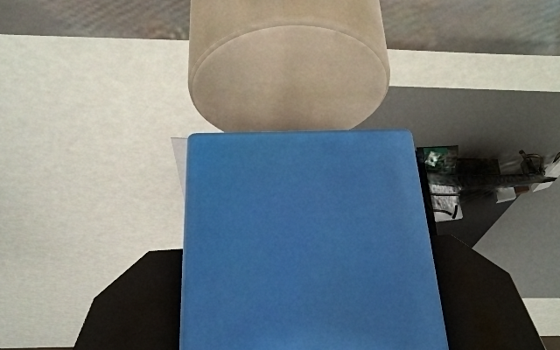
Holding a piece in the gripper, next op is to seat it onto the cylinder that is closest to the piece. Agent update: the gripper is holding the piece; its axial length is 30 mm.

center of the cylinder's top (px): (289, 93)
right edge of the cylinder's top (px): (391, 87)
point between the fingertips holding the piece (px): (301, 294)
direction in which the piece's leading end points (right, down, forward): [-0.04, -0.87, 0.50]
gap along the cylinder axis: 0.015 m
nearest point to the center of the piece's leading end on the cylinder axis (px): (294, 179)
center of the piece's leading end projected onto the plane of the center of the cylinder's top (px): (289, 101)

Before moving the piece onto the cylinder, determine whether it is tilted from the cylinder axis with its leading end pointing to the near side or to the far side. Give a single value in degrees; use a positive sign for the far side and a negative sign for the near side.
0

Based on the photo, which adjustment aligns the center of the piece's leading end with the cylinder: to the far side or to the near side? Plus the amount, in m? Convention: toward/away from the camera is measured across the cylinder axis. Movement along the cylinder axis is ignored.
0.002 m to the near side

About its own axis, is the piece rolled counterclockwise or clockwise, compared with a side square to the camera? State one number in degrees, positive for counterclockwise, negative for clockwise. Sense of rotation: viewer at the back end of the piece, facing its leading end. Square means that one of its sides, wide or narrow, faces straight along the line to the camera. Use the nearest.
-4
